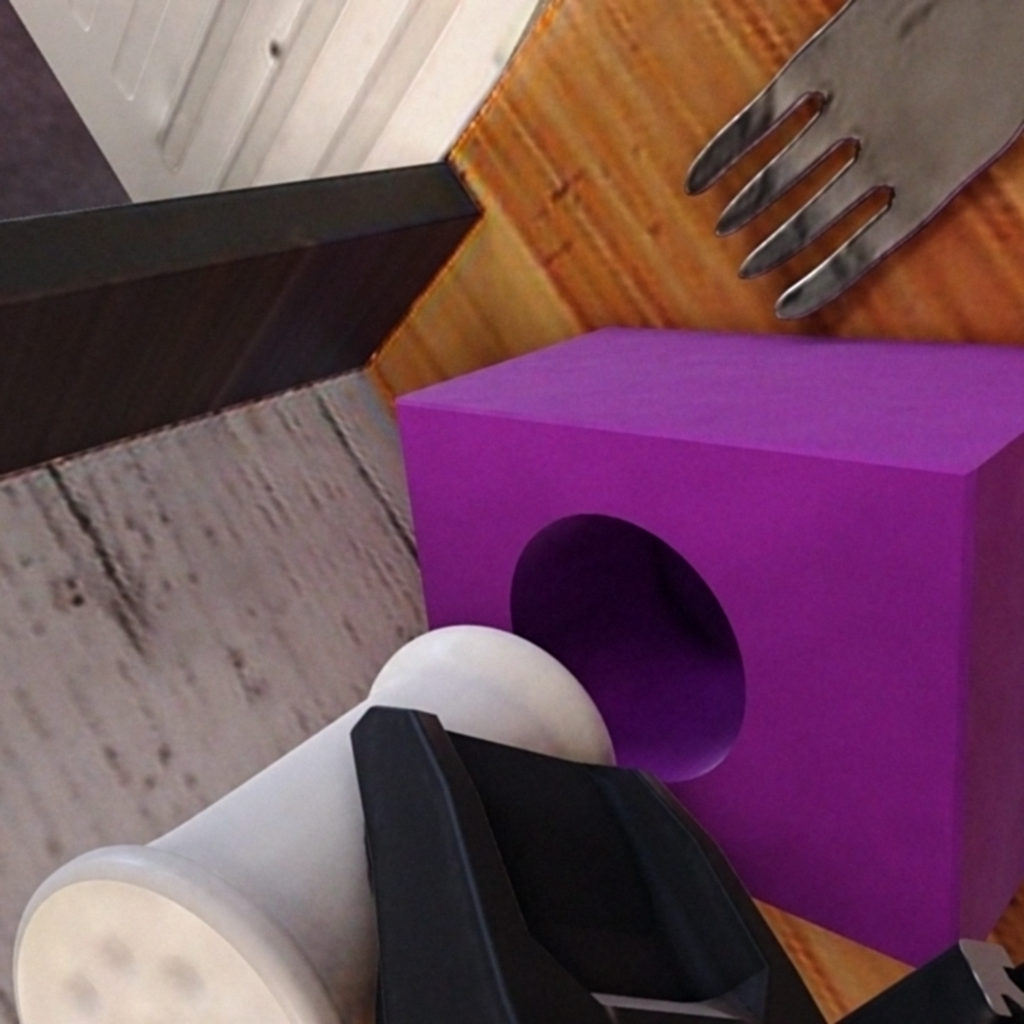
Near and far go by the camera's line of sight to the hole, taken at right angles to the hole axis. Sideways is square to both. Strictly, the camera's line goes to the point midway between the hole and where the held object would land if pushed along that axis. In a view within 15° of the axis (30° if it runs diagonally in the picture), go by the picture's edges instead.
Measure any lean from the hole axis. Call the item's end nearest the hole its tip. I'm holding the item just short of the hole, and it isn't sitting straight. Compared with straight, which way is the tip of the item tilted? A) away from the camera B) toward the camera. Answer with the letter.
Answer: A
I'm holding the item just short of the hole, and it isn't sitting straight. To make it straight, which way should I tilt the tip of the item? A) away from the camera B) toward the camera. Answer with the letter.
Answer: B
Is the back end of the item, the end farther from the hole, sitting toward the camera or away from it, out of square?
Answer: Toward the camera
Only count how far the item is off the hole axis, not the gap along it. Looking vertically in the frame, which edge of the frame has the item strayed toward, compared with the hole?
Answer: The bottom edge
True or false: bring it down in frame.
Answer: False
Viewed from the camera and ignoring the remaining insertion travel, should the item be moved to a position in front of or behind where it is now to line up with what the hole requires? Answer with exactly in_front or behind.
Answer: in_front
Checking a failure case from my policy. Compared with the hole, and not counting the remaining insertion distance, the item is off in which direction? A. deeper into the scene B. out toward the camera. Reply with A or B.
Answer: A
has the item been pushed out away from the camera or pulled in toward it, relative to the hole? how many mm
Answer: pushed out away from the camera, 9.5 mm
